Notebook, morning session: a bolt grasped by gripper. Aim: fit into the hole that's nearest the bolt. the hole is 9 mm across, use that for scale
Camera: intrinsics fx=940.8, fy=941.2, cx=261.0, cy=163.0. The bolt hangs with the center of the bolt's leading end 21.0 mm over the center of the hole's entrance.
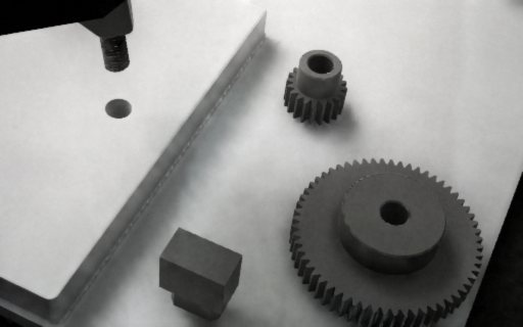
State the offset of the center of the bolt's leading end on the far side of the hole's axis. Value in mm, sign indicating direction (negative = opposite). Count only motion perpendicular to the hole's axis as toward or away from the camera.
-0.1

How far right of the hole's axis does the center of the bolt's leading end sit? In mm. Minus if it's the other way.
0.0

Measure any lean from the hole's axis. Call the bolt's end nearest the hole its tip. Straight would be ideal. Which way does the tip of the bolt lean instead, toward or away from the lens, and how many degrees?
Toward the lens, 4.5°

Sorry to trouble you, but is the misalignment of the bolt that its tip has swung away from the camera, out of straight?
No

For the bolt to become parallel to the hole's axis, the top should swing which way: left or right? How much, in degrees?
right, 6.3°

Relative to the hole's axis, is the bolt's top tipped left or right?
left
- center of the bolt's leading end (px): (117, 64)
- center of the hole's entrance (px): (118, 108)
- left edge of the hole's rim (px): (105, 108)
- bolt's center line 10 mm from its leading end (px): (113, 40)
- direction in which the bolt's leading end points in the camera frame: [0.02, 0.69, 0.72]
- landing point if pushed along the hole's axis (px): (118, 108)
